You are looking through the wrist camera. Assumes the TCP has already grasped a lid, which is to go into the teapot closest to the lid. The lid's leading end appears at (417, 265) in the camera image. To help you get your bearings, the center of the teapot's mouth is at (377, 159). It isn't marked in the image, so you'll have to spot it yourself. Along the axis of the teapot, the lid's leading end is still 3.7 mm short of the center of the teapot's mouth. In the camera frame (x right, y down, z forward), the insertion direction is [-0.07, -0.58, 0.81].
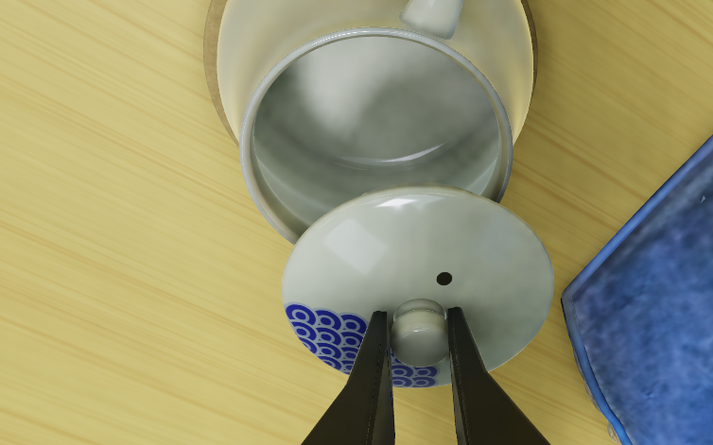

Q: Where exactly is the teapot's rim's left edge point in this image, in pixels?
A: (248, 163)
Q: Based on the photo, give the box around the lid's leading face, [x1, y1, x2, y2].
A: [311, 179, 523, 339]
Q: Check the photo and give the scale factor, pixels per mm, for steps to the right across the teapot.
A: 4.4
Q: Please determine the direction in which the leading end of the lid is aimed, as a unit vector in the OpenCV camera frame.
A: [-0.06, -0.66, 0.75]
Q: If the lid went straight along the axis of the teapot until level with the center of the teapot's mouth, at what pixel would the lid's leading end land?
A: (417, 257)
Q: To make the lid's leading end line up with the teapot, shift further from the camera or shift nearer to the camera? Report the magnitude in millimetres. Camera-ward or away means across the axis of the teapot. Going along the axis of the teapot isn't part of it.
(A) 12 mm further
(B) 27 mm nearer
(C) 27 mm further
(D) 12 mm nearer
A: B
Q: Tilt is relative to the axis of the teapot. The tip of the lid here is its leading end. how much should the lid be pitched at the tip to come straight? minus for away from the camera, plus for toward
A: -6°
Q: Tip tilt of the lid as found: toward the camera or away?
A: As found, the tip is tilted 6° toward the camera.
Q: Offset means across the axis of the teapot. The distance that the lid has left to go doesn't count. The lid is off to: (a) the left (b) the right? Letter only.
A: b
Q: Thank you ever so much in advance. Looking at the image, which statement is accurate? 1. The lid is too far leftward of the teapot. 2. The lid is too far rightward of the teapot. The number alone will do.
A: 2
